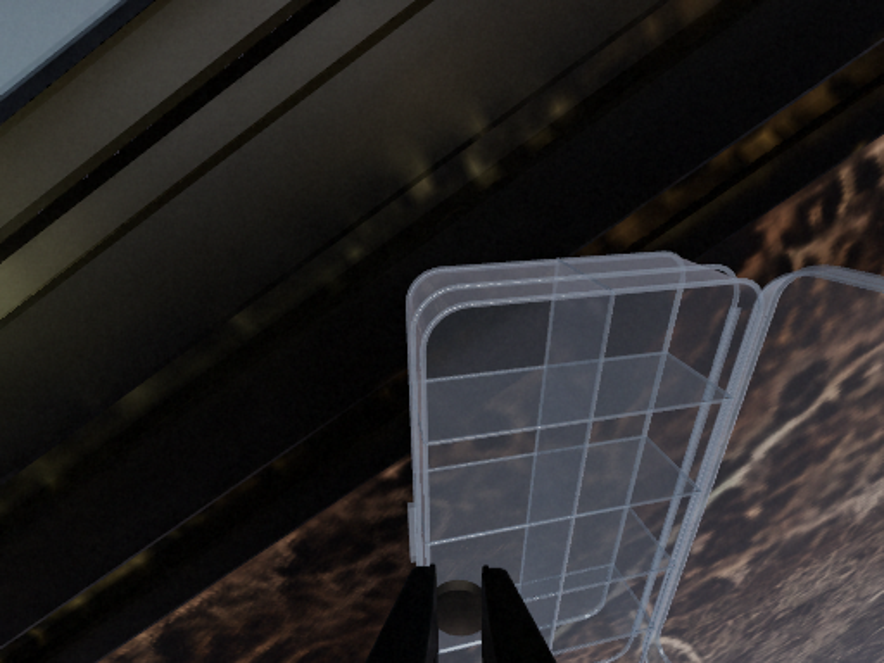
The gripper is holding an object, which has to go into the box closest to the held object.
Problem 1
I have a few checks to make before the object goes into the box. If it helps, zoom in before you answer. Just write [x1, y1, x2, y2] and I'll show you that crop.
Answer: [180, 213, 630, 663]
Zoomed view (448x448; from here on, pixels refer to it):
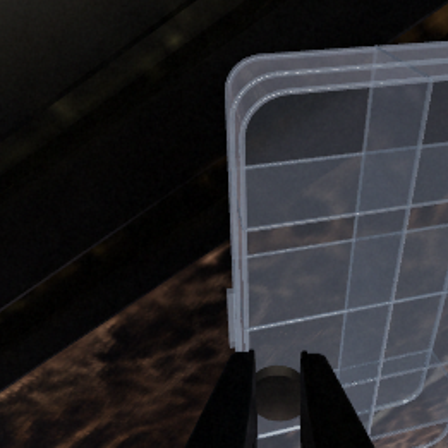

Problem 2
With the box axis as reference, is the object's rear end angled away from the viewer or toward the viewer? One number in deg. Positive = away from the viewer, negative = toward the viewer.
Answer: -12.4

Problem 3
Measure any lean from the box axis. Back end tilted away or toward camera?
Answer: toward

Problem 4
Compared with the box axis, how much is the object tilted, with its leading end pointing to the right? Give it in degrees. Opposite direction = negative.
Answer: 12.6
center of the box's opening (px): (318, 356)
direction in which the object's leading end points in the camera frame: [0.05, -0.29, 0.96]
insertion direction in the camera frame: [-0.21, -0.42, 0.88]
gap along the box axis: 2.2 mm
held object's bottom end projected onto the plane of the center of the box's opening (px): (275, 373)
